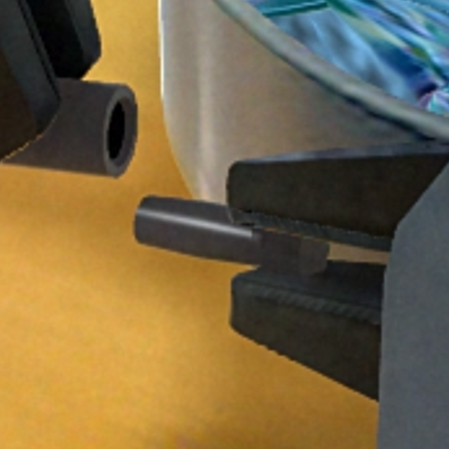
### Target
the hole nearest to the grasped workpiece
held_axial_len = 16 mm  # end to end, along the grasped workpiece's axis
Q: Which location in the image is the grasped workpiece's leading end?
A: (145, 220)

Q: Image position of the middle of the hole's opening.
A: (120, 131)

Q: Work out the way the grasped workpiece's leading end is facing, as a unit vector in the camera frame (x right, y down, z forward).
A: [-0.79, -0.14, 0.60]

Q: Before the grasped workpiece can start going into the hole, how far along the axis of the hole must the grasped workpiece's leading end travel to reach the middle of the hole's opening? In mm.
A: 3.2 mm

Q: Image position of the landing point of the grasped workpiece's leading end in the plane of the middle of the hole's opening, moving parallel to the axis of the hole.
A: (112, 215)

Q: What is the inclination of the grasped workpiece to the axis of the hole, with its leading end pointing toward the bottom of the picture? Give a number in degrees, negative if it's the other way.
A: -0.7

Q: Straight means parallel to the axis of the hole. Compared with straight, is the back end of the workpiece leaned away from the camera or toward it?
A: Toward the camera

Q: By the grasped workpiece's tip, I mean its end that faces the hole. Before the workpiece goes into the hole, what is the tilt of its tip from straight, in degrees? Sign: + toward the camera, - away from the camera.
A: -5.9°

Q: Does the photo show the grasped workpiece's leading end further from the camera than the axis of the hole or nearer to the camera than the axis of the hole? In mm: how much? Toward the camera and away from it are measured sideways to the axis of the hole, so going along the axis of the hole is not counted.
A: 1.0 mm further

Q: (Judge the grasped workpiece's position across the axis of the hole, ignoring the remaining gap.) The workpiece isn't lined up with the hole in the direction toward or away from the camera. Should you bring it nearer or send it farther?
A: Nearer
